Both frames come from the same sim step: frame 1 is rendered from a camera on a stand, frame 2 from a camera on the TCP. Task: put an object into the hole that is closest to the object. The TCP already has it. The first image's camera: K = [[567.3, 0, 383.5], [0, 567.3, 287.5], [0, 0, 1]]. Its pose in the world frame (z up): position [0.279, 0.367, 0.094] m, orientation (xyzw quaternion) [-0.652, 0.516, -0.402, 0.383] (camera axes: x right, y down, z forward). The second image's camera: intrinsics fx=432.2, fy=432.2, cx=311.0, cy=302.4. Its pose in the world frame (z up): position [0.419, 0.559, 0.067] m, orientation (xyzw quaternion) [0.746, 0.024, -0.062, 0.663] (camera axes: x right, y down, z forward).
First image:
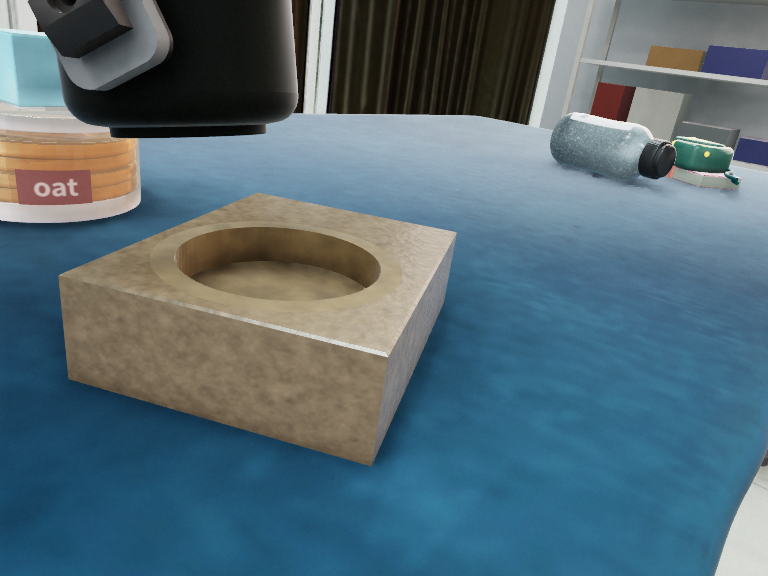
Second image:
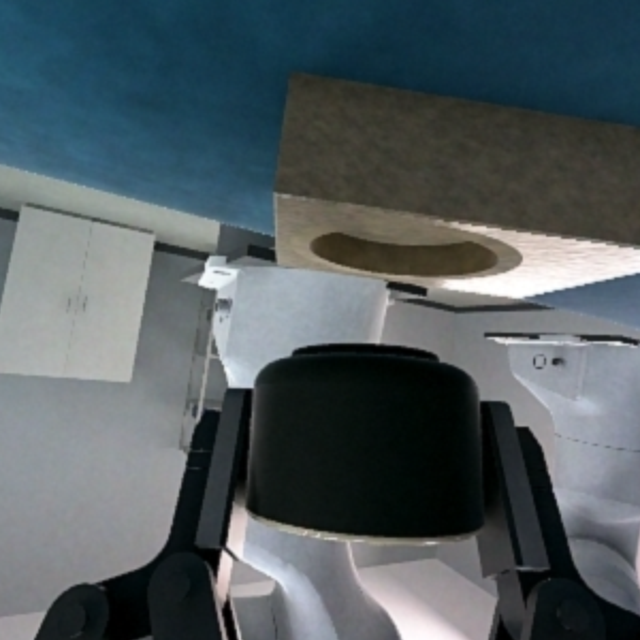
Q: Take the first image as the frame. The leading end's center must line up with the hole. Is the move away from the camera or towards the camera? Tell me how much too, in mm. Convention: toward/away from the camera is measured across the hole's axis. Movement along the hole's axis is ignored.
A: Away, 0.8 mm

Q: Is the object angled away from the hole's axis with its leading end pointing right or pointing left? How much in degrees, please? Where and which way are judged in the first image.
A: Right, 7 degrees

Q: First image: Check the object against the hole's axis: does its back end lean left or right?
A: Left

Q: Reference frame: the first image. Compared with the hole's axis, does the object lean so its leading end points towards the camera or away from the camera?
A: Towards
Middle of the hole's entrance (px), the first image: [281, 258]
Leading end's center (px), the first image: [191, 135]
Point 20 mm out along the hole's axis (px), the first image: [285, 194]
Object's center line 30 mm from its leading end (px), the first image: [178, 13]
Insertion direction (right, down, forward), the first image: [-0.13, 0.91, 0.38]
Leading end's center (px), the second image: [363, 356]
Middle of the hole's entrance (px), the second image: [399, 257]
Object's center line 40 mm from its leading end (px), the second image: [360, 515]
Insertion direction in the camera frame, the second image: [0.12, -0.99, 0.11]
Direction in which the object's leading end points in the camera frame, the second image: [0.05, -0.96, 0.27]
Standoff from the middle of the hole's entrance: 34.8 mm
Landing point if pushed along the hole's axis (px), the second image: [377, 234]
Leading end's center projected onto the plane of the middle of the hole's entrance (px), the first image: [191, 255]

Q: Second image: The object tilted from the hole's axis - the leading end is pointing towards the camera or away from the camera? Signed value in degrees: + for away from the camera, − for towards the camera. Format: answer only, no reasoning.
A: 9

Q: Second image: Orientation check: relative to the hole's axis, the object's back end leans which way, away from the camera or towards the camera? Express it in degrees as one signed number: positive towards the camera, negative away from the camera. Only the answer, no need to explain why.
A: 9

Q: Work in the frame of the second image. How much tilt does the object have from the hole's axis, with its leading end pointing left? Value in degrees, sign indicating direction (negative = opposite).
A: 5
